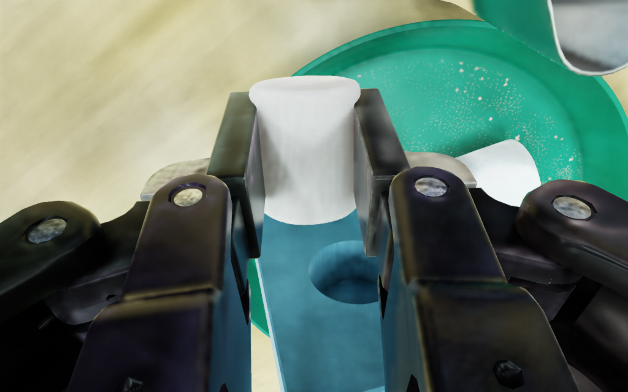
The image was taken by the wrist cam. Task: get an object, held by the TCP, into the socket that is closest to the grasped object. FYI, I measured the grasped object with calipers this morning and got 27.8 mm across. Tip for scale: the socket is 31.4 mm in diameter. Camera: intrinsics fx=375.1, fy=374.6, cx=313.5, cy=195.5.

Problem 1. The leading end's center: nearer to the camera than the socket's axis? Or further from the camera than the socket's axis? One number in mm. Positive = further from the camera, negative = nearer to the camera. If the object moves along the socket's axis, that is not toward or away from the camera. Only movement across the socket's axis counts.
-8.5

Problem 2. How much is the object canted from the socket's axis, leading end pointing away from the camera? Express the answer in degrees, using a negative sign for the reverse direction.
-5

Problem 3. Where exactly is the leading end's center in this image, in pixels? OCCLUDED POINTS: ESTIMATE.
(309, 203)

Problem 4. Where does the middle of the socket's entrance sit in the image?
(355, 268)

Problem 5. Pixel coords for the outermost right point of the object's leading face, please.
(359, 202)

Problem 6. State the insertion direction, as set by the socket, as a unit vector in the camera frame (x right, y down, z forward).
[0.04, 0.86, 0.50]

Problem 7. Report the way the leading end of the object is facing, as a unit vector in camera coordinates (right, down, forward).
[0.04, 0.91, 0.42]

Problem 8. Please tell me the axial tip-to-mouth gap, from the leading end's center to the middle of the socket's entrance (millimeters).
31.1 mm

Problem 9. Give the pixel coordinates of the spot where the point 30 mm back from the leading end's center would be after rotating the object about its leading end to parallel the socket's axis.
(304, 94)

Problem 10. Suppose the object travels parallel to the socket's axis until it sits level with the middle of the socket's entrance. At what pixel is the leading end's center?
(313, 286)

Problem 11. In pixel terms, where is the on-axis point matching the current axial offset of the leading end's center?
(357, 187)
